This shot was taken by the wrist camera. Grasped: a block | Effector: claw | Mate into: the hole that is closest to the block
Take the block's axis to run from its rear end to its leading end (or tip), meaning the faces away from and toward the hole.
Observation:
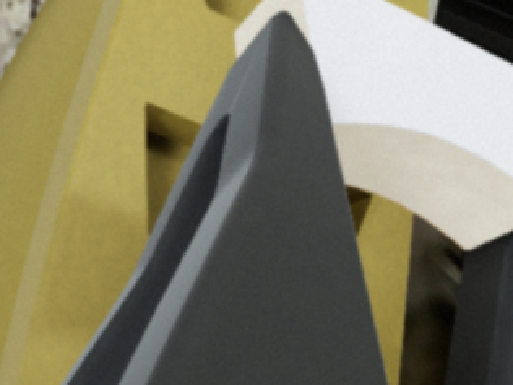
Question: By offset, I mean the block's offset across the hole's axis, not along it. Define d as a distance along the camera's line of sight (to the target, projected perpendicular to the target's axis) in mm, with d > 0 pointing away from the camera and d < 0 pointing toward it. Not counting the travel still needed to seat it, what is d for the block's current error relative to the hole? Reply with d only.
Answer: -6.1

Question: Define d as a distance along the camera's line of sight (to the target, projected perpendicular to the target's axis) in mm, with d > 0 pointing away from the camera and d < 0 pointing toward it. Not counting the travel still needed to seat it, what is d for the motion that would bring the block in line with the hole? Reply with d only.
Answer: 6.1

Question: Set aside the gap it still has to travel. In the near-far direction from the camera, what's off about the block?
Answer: It's too near the camera.

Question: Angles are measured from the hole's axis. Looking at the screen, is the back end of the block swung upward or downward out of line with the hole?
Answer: upward

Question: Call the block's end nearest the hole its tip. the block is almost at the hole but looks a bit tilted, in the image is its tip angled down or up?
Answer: its tip is angled down.
